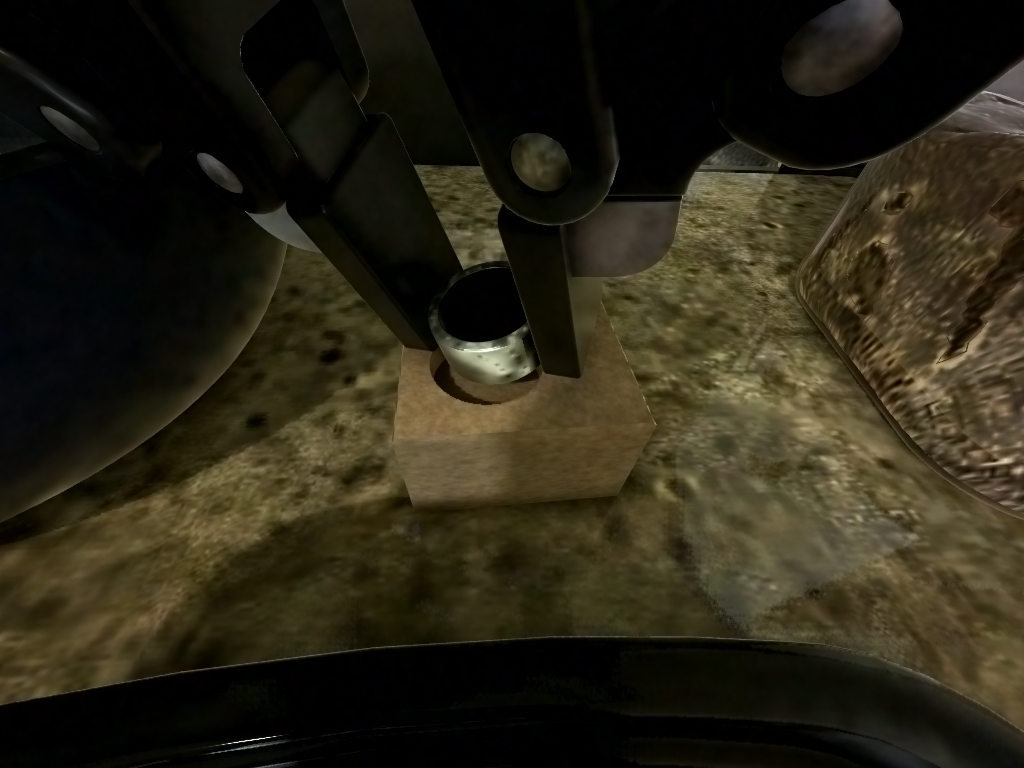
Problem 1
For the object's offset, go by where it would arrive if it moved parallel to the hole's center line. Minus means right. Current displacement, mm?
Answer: -3 mm
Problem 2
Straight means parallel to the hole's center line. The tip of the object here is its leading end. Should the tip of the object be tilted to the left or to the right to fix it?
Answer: The tip should be tilted to the left.
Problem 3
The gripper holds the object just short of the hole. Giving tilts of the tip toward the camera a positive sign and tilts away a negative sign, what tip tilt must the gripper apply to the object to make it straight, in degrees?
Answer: +8°
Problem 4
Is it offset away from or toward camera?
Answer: Away
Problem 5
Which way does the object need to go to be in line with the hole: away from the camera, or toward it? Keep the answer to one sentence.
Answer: It needs to go toward the camera.
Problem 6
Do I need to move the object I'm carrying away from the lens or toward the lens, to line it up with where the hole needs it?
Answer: I need to move it toward the lens.
